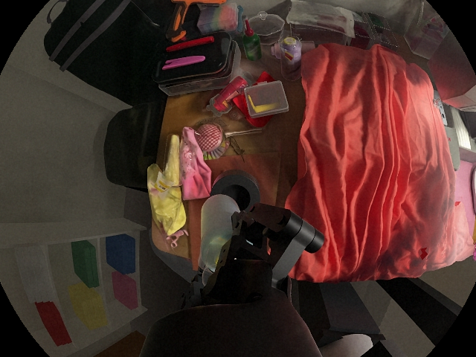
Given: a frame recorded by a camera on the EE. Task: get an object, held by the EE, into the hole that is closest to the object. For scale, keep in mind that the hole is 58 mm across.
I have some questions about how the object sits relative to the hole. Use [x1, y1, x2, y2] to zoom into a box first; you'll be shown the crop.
[130, 140, 280, 290]
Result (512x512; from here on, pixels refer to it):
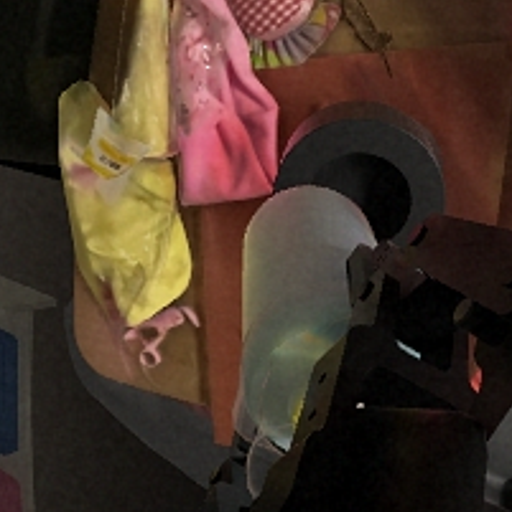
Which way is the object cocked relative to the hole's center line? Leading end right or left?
Left
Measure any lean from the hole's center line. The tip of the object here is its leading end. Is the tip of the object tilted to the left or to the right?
The tip is tilted to the left.
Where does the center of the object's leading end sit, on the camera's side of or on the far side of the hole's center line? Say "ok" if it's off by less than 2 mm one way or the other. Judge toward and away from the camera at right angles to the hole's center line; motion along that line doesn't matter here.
Camera's side
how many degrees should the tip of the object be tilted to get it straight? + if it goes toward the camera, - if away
+5°
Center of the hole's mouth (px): (359, 202)
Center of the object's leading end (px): (307, 243)
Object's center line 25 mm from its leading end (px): (312, 267)
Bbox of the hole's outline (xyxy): [306, 152, 411, 248]
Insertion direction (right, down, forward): [-0.02, -0.29, 0.96]
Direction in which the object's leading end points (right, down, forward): [-0.17, -0.21, 0.96]
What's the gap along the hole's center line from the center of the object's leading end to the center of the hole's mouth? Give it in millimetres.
Can't tell exactly at this size: about 71 to 106 mm. A closer look would settle it.
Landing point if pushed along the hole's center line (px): (318, 175)
